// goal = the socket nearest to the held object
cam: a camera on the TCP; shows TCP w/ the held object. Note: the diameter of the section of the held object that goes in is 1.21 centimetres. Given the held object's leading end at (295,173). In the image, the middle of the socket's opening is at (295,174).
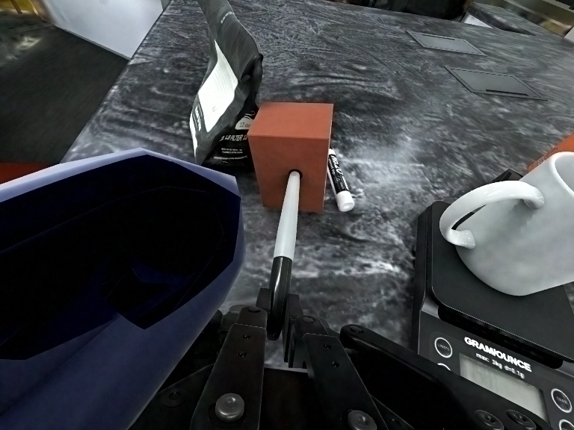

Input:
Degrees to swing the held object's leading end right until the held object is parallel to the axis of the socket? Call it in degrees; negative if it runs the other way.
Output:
4

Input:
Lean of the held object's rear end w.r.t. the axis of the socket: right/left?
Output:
right

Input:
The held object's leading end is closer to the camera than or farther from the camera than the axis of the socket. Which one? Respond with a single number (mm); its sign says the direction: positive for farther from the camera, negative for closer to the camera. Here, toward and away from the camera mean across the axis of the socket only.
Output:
-1.7
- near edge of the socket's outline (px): (296,169)
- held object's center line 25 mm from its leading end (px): (292,193)
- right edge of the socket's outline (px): (302,176)
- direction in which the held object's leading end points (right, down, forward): [0.12, -0.79, 0.60]
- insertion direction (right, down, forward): [0.18, -0.79, 0.59]
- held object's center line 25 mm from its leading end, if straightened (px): (290,193)
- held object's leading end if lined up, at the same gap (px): (295,174)
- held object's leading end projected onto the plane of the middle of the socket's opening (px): (295,173)
